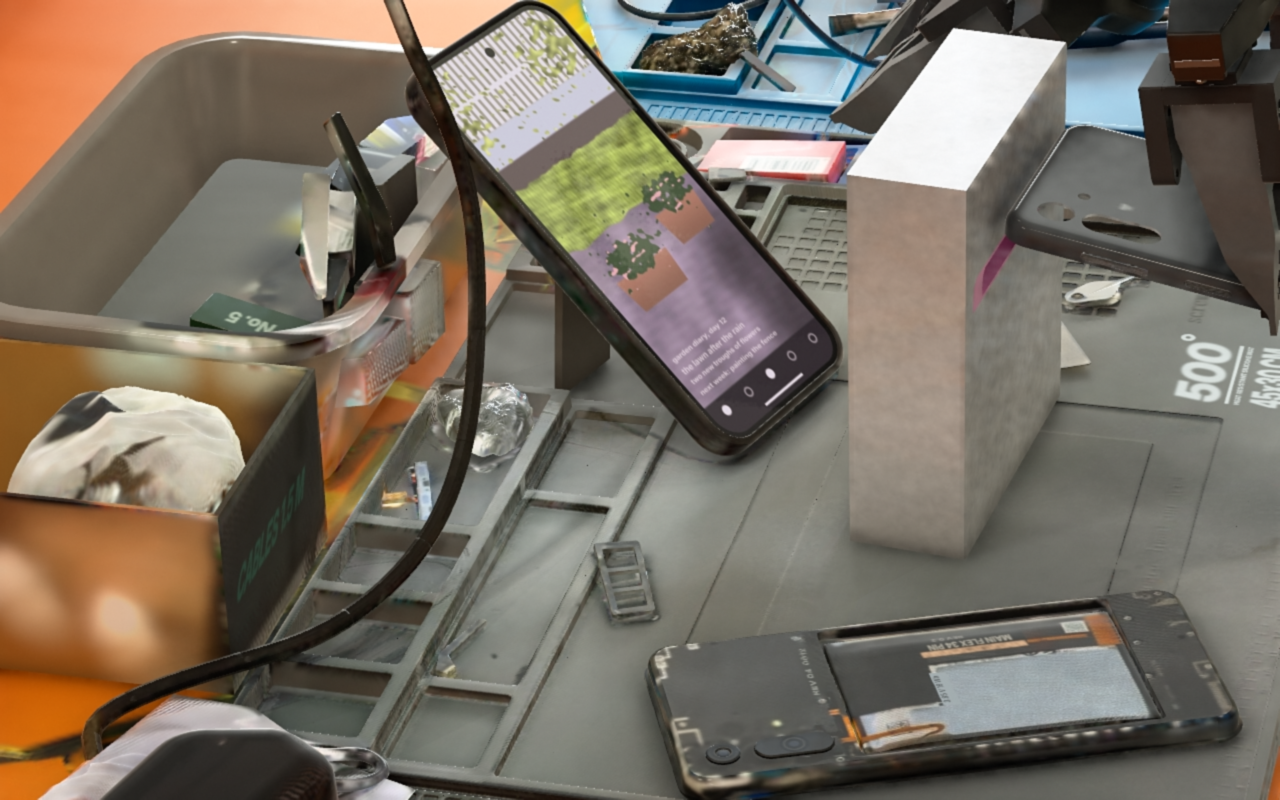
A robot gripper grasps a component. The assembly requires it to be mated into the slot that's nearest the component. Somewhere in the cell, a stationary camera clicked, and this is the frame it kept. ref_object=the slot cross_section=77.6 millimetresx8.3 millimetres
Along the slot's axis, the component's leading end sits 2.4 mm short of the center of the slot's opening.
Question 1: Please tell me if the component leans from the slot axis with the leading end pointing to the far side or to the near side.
near side
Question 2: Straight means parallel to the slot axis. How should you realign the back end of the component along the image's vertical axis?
Tilt it up
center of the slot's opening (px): (1018,227)
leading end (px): (1033,176)
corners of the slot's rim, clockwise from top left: (1052,162), (1052,185), (982,296), (982,271)
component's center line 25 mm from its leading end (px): (1110,197)
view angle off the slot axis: 76.0 degrees
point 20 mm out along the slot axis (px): (1081,236)
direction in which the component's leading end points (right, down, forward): [-0.93, -0.26, 0.26]
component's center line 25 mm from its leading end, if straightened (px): (1111,187)
